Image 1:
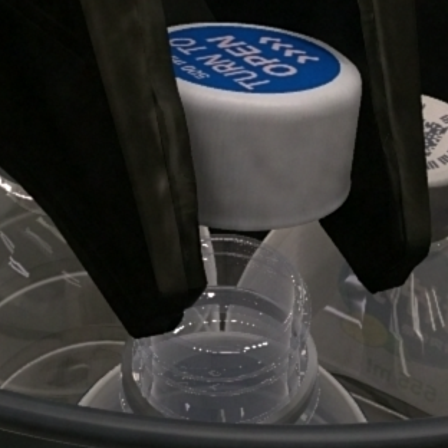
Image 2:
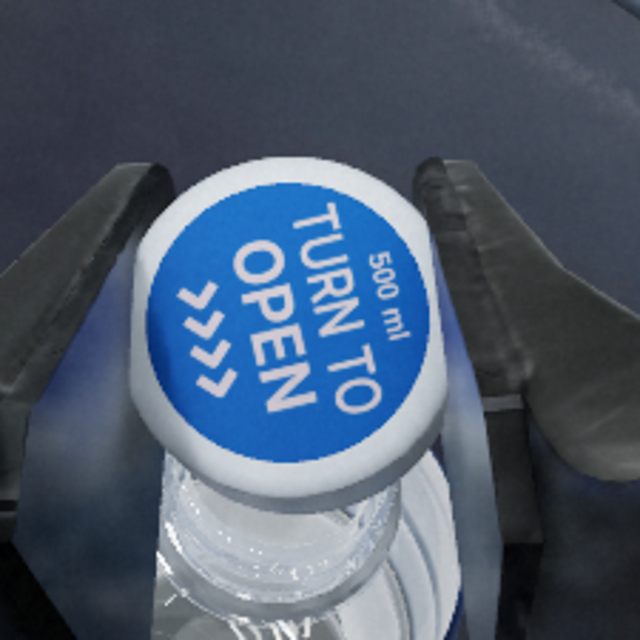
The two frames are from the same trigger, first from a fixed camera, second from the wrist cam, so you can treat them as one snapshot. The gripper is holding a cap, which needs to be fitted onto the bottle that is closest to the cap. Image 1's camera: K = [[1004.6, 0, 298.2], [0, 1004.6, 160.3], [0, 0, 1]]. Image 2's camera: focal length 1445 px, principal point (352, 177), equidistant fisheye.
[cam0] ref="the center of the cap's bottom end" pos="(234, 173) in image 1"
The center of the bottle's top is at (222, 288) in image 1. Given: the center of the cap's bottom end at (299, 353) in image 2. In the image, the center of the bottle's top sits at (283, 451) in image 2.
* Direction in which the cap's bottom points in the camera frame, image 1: [-0.11, 0.90, 0.43]
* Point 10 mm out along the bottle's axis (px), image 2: (290, 423)
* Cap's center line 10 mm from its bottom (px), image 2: (292, 334)
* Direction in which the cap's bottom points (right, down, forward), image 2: [0.03, 0.29, 0.96]
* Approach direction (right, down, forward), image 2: [-0.12, 0.47, 0.88]
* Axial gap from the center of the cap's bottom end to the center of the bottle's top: 24.3 mm
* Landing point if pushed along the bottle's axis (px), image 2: (281, 430)
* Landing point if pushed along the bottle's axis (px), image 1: (230, 298)
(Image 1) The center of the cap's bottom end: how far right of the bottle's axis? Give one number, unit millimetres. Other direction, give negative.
1.2
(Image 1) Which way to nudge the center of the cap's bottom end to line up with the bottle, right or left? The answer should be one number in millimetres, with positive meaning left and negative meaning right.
1.2
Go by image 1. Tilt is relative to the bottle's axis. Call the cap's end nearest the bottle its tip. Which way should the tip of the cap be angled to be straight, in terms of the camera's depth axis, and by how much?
Away from the camera, 13.6°
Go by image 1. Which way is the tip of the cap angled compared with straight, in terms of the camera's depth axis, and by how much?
Toward the camera, 13.6°
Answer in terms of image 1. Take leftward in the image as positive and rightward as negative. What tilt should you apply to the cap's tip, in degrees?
-3.0°
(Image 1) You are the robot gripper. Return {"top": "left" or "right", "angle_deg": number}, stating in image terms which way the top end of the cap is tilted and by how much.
{"top": "right", "angle_deg": 3.0}
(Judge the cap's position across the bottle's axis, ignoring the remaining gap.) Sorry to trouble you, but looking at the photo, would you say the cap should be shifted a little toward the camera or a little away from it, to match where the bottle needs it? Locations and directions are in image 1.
away
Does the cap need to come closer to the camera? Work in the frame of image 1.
No.
